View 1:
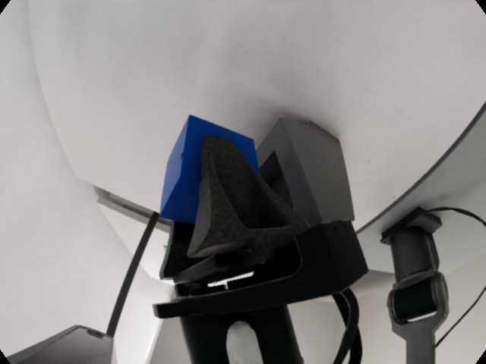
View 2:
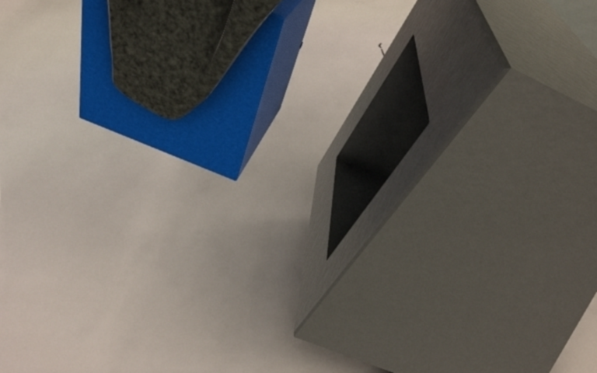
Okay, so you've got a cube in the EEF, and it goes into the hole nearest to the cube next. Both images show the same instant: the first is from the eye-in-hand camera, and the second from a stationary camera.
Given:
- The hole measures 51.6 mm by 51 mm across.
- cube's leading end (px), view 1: (239, 185)
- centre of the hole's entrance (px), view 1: (266, 192)
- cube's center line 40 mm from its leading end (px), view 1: (186, 170)
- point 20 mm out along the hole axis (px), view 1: (245, 191)
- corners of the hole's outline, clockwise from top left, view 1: (274, 149), (293, 206), (258, 232), (247, 183)
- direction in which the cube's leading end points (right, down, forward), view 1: [0.84, 0.25, 0.48]
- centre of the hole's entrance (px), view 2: (371, 144)
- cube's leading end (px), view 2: (283, 75)
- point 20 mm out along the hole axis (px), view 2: (309, 116)
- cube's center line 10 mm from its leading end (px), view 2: (252, 62)
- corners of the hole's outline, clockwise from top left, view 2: (413, 33), (429, 122), (326, 261), (336, 157)
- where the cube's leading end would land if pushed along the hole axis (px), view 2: (375, 117)
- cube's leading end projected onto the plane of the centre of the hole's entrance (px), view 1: (274, 188)

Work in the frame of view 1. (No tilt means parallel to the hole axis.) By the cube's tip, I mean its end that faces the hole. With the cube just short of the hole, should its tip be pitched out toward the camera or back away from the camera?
Out toward the camera

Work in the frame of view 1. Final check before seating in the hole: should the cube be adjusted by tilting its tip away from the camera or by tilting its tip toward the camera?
It should be adjusted by tilting its tip 2.6° toward the camera.

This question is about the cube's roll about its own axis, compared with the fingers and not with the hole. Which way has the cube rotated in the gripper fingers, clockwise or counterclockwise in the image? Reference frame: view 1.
Counterclockwise

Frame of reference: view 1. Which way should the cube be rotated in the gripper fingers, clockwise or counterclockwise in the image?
Clockwise

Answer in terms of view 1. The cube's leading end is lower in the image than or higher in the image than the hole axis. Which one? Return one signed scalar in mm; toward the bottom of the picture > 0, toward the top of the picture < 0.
-4.1

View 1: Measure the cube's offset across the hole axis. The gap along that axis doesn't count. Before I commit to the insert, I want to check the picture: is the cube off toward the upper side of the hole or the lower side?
It's off toward the upper side in the picture.

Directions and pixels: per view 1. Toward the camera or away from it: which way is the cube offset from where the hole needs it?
Toward

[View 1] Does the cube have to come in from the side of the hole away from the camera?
No

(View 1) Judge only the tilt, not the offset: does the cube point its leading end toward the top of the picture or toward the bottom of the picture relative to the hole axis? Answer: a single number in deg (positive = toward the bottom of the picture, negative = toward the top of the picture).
+9.7

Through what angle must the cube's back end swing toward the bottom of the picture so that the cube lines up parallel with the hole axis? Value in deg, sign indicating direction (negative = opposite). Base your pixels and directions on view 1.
+9.7

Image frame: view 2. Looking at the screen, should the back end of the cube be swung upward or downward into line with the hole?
upward

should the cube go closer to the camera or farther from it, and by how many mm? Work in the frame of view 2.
closer to the camera, 8.9 mm

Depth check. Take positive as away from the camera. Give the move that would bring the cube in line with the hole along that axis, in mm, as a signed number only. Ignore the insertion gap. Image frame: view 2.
-8.9
